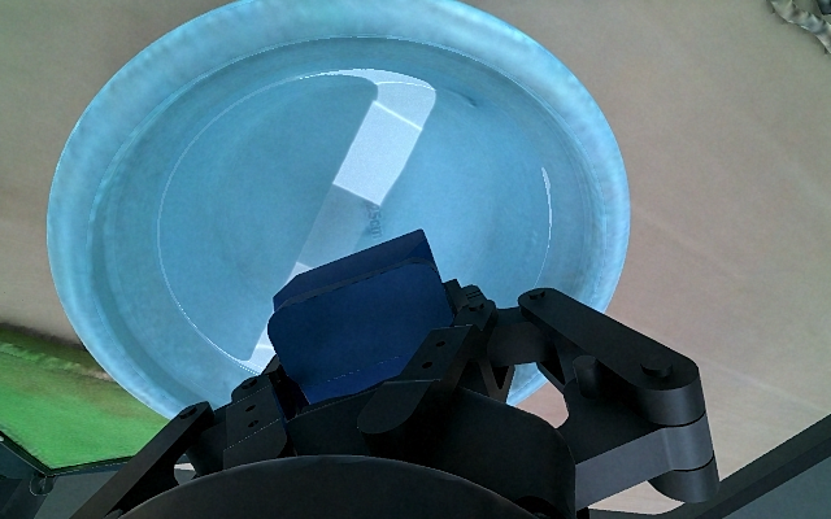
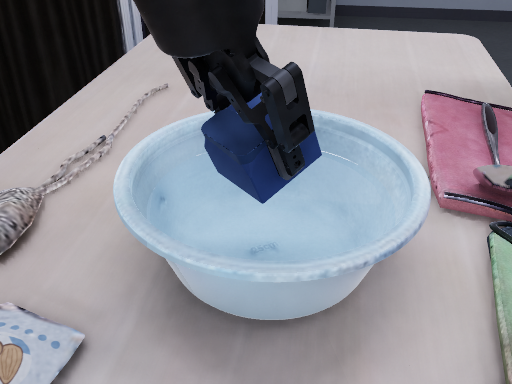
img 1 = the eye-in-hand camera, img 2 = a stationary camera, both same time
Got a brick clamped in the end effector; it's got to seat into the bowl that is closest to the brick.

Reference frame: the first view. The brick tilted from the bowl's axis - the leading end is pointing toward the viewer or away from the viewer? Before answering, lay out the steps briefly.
If it were straight, the brick would be seen about 43° from end-on
It's seen about 21° from end-on
Its back end leans 43 - 21 = 22° toward the viewer, so its leading end points away from the viewer
Final answer: away
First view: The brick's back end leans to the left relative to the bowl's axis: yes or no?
yes
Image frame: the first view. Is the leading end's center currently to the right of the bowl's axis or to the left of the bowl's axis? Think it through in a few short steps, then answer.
Leading end at (381, 315), bowl at (374, 296)
Gap along the axis ≈ 16.3 mm
Pushed straight in, it lands at (378, 293)
Its miss has a component of 4.1 px to the right
Scale that way ≈ 1.95 px/mm
Offset = 4.1 / 1.95 = 2.1 mm
Final answer: right
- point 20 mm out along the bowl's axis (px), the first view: (378, 323)
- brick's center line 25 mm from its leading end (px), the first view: (378, 337)
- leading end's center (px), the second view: (268, 163)
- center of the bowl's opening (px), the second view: (270, 181)
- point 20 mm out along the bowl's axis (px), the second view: (271, 160)
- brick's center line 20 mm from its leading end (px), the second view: (261, 147)
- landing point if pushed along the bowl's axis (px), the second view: (268, 180)
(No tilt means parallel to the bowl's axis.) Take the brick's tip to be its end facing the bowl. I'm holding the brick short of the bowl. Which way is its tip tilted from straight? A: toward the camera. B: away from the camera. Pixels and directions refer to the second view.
B
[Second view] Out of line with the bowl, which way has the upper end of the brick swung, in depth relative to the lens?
Toward the lens
